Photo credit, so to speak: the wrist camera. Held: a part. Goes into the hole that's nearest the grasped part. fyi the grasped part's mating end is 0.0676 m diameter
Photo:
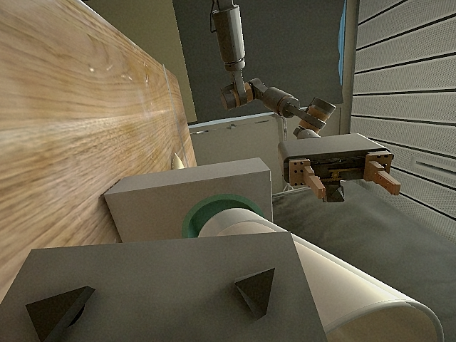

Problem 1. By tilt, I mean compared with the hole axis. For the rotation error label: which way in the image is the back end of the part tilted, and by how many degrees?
Right, 13°
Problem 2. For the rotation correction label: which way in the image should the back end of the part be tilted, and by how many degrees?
Left, 13°
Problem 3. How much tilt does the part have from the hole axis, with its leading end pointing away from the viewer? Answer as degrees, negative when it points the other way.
6
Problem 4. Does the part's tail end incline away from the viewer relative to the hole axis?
no
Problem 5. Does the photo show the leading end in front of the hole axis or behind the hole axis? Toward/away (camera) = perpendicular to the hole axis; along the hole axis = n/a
in front
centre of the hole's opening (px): (224, 231)
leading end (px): (231, 240)
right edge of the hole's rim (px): (260, 226)
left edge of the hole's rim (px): (188, 237)
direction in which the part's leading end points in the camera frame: [-0.30, -0.21, 0.93]
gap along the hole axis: 21.5 mm
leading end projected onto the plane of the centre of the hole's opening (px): (229, 225)
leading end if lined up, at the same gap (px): (226, 248)
